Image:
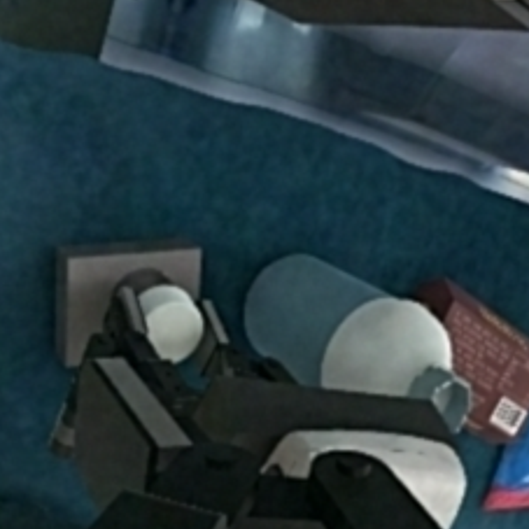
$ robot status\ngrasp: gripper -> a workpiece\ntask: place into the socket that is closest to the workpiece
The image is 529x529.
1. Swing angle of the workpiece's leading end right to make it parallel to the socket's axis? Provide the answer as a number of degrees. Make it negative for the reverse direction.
-3
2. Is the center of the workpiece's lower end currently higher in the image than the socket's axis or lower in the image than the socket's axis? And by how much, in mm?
lower, 1 mm
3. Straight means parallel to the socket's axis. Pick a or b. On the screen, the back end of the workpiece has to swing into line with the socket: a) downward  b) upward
b
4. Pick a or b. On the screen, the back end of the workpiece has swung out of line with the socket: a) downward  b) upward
a
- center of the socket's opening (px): [143, 303]
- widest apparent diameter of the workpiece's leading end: 71 px
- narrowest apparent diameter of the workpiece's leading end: 58 px
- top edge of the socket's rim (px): [146, 267]
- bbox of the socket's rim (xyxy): [108, 267, 176, 338]
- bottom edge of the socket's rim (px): [139, 338]
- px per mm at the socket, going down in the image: 1.8
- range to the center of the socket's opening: 44.5 cm
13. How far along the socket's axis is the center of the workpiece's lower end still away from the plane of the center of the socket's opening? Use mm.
Unclear at this size: about 13 to 59 mm. A closer look would settle it.
